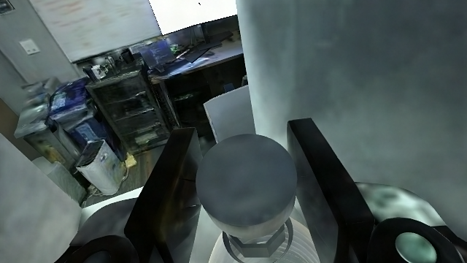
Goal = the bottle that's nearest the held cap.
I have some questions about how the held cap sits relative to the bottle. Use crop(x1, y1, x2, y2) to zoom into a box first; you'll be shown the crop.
crop(130, 63, 330, 263)
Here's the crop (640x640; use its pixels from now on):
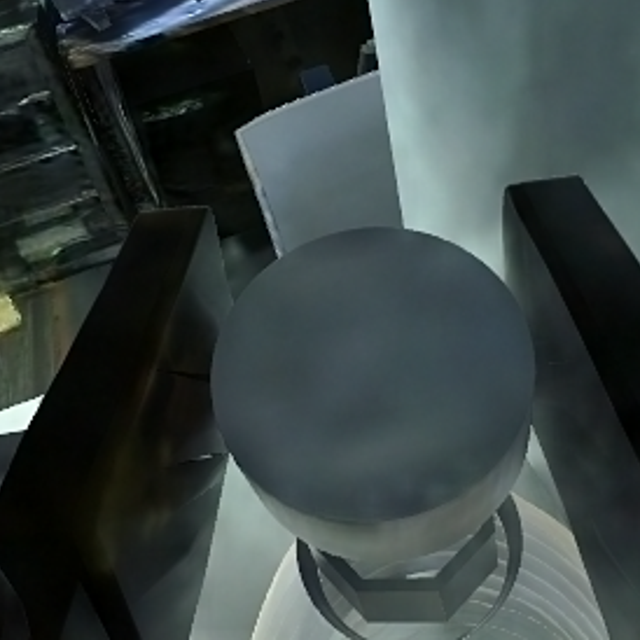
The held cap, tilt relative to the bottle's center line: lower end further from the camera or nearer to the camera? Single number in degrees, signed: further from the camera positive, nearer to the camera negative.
+11.8
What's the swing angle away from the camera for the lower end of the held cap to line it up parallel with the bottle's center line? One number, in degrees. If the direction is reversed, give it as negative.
-11.8
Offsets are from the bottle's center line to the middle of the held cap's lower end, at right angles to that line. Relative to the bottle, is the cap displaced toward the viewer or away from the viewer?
Toward the viewer
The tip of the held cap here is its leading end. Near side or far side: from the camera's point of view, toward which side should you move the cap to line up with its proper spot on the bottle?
Far side
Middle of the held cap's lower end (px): (380, 408)
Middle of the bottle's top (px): (397, 497)
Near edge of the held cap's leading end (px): (417, 559)
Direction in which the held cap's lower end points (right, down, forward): [0.15, 0.60, 0.78]
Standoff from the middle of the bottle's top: 19.7 mm
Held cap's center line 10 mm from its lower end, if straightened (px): (364, 340)
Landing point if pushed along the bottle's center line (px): (405, 513)
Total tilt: 11.8 deg
